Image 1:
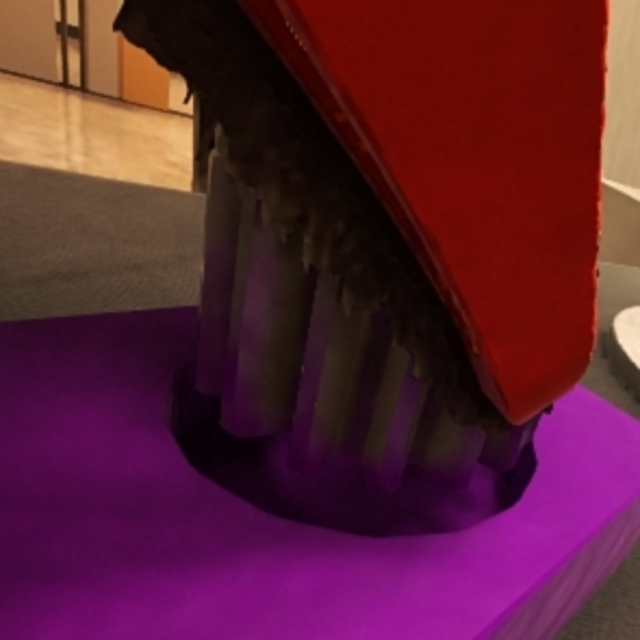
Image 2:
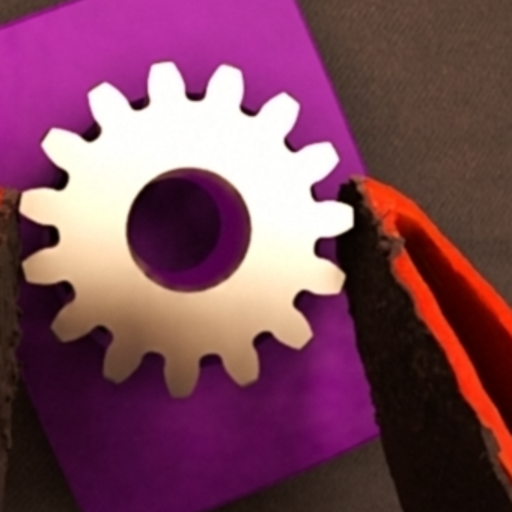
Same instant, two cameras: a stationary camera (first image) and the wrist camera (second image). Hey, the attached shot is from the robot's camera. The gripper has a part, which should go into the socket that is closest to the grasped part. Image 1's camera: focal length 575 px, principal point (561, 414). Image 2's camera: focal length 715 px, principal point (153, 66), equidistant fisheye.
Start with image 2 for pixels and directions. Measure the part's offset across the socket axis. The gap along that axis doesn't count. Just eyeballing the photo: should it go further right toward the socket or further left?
It should go further right.
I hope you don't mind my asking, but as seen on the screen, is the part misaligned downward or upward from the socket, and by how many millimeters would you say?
Upward, 1 mm
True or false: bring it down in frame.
True
